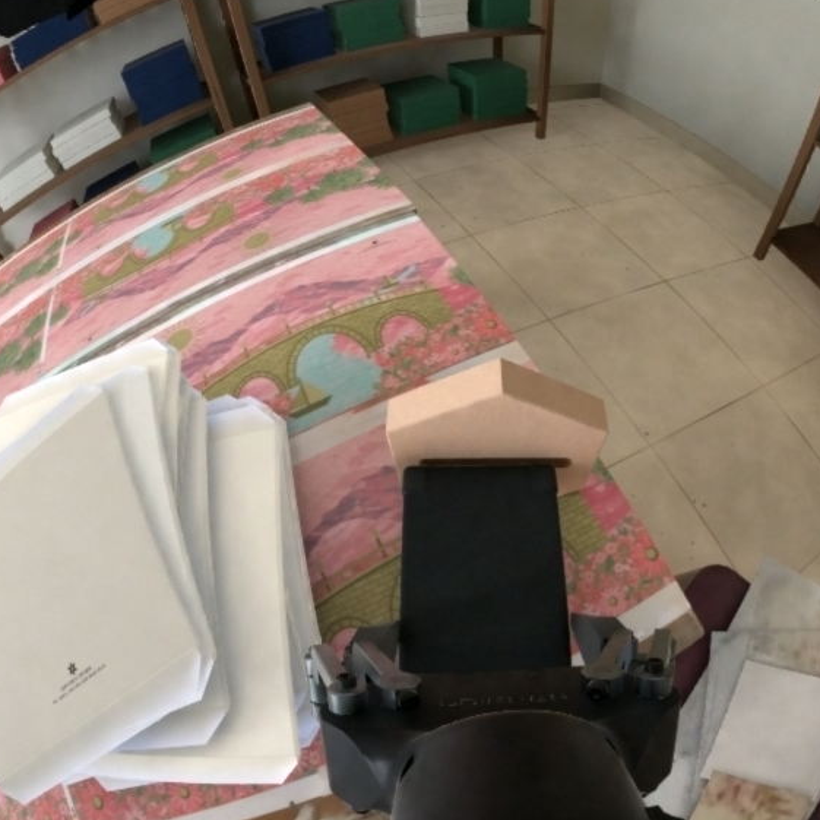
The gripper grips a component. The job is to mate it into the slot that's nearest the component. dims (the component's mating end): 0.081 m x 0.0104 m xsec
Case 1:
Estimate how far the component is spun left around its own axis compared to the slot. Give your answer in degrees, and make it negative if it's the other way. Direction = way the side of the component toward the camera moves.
0
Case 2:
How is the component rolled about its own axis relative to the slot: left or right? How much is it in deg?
0 degrees
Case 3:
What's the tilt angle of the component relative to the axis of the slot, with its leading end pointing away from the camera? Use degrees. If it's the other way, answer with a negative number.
2
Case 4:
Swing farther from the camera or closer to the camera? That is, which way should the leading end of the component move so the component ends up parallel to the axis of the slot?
closer
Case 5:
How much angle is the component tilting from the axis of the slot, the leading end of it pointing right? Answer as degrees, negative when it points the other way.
-1
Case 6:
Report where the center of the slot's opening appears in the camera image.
[496, 463]
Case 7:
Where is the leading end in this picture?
[479, 465]
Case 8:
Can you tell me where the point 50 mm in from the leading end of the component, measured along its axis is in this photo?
[482, 555]
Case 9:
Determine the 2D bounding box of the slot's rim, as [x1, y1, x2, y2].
[417, 457, 573, 468]
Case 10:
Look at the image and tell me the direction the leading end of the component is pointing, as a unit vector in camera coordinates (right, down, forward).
[-0.01, -0.89, 0.45]
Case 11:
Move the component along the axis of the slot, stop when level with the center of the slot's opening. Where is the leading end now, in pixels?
[479, 462]
